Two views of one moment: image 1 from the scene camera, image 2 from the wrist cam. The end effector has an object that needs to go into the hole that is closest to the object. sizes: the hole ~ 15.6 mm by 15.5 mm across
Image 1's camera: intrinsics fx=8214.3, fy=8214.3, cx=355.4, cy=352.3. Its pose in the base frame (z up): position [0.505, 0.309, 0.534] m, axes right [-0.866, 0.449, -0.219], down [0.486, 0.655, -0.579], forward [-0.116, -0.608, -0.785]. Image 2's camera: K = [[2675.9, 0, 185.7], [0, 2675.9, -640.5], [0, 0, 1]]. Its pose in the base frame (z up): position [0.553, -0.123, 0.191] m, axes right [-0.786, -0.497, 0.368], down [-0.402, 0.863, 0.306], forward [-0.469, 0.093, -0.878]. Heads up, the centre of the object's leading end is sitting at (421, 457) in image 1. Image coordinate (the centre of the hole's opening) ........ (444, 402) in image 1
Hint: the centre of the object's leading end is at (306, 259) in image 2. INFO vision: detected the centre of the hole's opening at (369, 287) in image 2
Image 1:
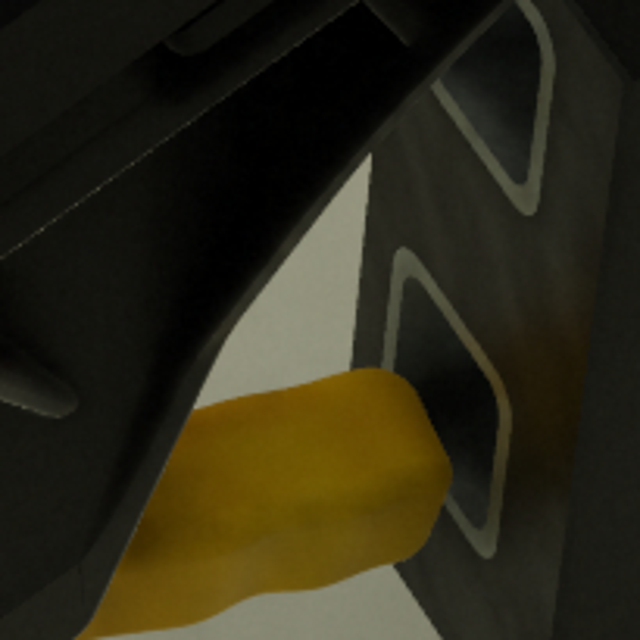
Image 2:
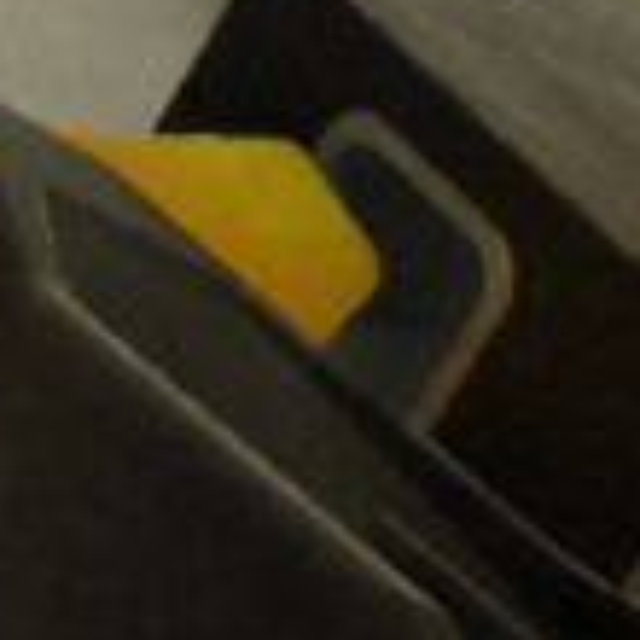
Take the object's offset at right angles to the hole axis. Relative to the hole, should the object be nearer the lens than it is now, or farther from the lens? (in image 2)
Nearer

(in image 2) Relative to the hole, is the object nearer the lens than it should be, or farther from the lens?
Farther

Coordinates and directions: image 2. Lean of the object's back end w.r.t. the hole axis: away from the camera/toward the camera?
Toward

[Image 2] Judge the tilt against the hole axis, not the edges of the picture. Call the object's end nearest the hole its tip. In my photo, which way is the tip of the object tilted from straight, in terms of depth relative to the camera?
Away from the camera

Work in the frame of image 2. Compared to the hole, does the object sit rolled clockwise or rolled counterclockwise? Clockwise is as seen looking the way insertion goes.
Clockwise

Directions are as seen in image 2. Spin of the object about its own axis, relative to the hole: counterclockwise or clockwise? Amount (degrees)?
Clockwise, 11°

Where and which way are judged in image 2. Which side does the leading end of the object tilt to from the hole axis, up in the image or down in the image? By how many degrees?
Up, 2°

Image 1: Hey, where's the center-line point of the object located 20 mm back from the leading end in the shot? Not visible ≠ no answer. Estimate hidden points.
(181, 517)

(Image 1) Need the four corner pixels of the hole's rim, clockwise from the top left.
(405, 259), (501, 398), (484, 544), (389, 406)

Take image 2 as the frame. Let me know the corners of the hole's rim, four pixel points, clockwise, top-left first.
(353, 125), (502, 268), (385, 458), (244, 306)

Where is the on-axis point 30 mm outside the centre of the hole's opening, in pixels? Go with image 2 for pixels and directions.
(86, 272)

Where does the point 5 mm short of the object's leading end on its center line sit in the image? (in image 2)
(267, 260)

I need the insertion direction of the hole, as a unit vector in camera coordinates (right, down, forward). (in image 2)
[0.63, 0.28, 0.73]

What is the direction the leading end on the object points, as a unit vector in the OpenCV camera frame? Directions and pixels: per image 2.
[0.57, 0.25, 0.78]

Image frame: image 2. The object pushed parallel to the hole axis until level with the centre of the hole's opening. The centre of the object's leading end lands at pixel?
(323, 260)

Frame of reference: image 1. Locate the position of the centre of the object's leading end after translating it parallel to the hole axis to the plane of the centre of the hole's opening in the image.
(446, 450)

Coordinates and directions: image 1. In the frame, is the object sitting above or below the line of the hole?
Below

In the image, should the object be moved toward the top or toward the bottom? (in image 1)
Top
